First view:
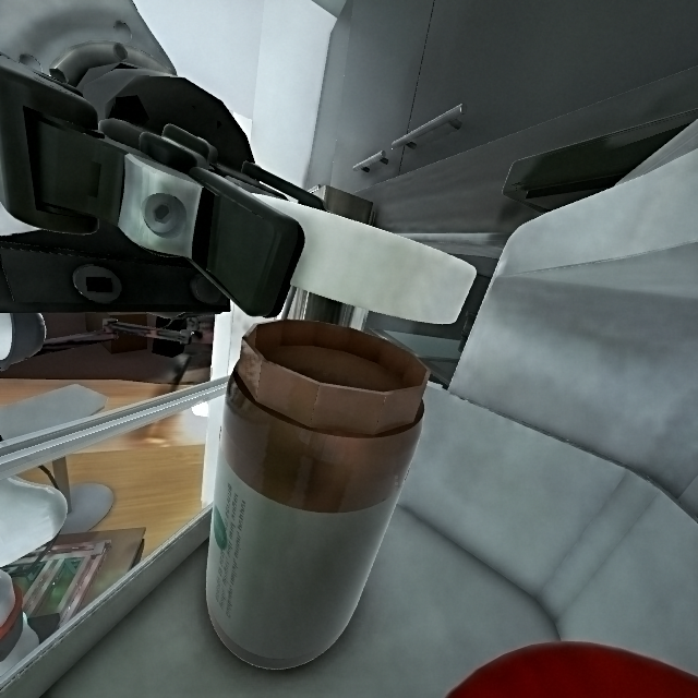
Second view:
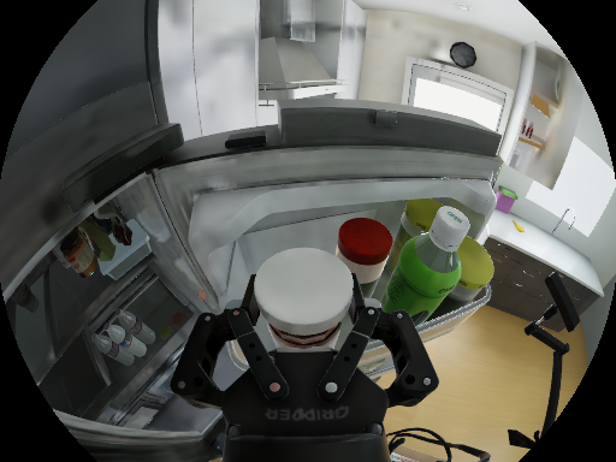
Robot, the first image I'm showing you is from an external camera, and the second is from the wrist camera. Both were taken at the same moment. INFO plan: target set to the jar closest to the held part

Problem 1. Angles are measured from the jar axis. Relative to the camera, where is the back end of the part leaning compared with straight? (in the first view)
Toward the camera

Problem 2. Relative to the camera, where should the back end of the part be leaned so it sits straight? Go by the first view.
Away from the camera

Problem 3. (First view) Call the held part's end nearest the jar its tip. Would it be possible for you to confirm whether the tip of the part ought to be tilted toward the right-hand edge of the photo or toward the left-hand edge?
It ought to be tilted toward the right-hand edge.

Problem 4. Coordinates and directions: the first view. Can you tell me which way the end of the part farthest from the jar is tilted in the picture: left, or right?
Right

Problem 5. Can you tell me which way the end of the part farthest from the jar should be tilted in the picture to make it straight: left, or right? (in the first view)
Left

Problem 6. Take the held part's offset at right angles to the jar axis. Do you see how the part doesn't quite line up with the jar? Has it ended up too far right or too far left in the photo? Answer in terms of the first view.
It's ended up too far left.
